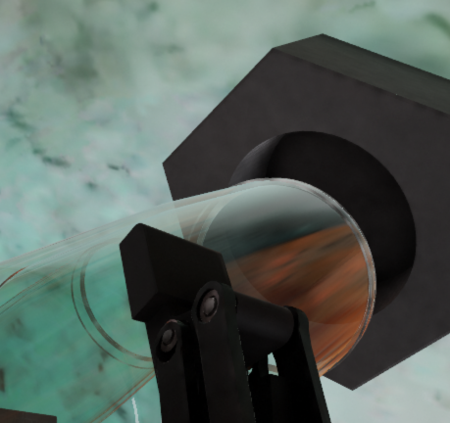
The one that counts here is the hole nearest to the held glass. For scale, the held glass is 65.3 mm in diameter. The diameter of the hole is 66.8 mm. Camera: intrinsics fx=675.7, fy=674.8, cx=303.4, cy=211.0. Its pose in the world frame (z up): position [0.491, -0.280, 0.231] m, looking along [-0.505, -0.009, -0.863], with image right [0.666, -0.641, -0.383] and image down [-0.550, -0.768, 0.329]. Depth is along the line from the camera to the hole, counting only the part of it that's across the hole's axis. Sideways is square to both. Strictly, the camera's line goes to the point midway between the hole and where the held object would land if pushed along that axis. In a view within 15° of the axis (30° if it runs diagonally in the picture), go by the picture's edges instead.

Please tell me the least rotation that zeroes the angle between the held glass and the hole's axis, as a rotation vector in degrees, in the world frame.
[9, -8, 0]

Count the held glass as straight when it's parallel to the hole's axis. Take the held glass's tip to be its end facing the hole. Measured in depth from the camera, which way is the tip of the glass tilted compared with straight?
Away from the camera

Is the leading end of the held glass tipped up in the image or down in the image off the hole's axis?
down

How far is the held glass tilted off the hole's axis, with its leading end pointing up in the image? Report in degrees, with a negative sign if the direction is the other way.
-8

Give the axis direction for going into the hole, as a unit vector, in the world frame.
[0.00, 0.00, -1.00]

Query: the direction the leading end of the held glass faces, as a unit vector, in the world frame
[-0.13, -0.16, -0.98]

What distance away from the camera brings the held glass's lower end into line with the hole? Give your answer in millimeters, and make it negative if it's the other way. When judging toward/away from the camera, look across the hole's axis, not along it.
-15.0

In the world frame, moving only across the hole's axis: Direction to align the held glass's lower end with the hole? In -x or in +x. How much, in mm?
+x, 14.7 mm

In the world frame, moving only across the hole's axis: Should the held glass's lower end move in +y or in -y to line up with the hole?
+y

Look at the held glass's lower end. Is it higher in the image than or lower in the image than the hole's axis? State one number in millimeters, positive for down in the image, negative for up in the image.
2.8

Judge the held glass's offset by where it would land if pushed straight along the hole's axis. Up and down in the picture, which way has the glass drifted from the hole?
Down
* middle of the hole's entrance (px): (314, 232)
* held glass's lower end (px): (281, 277)
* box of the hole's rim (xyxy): [223, 131, 416, 324]
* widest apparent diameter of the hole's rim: 206 px
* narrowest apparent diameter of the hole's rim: 177 px
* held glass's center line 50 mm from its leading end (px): (199, 319)
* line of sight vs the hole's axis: 31 degrees
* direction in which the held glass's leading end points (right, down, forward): [0.39, -0.13, 0.91]
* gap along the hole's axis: 9.8 mm
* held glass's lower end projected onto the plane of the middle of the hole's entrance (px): (293, 265)
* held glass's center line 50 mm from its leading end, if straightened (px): (201, 356)
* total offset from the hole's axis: 15.3 mm
